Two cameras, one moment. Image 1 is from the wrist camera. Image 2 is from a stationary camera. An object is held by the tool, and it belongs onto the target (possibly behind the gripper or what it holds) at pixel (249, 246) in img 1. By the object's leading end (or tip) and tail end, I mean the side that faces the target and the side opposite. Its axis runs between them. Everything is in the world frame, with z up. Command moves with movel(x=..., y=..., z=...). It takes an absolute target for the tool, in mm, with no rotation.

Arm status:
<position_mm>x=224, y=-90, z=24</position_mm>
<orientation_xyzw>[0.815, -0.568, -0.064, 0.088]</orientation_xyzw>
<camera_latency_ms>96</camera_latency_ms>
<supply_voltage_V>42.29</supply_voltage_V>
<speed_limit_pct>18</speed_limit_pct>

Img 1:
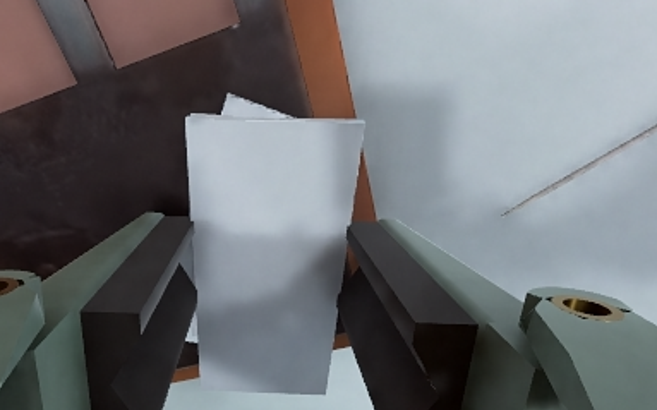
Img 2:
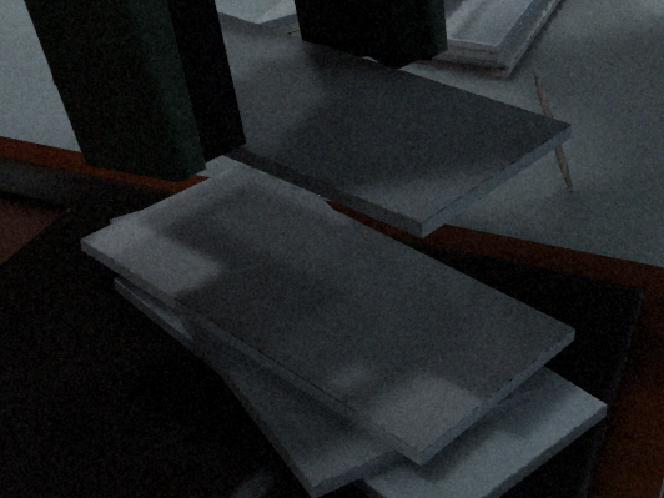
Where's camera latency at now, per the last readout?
96 ms
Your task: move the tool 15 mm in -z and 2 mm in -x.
movel(x=222, y=-90, z=9)
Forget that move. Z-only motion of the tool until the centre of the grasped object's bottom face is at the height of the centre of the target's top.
movel(x=224, y=-90, z=-2)
